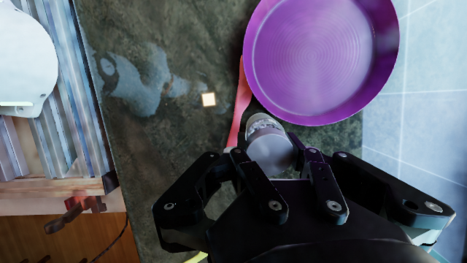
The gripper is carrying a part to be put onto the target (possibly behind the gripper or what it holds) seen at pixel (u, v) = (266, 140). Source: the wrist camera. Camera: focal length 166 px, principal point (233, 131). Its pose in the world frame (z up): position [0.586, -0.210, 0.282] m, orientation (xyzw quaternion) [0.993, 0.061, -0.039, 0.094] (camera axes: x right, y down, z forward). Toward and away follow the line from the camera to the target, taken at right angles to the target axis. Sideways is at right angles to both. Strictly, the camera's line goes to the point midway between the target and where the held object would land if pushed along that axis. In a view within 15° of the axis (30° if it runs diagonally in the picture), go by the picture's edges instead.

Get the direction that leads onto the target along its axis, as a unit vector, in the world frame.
[0.00, 0.00, -1.00]
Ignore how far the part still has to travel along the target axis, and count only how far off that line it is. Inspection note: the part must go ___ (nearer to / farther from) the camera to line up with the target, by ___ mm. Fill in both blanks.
Nearer to, 4.9 mm
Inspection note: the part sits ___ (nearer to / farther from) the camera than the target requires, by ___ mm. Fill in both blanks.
Farther from, 4.9 mm
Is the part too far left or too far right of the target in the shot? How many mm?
Left, 2.3 mm
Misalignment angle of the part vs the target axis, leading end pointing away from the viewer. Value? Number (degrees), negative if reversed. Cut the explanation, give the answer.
-14
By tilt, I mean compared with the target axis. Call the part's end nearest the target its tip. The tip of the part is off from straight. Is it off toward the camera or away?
toward
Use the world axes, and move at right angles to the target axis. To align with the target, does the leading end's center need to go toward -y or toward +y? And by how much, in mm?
+y, 5.4 mm
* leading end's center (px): (266, 148)
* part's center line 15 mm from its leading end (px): (269, 156)
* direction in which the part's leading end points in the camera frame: [0.01, -0.40, 0.92]
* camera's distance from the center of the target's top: 16.6 cm
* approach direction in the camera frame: [0.09, -0.18, 0.98]
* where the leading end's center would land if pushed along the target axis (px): (265, 146)
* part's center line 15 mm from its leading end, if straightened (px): (268, 153)
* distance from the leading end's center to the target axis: 5.4 mm
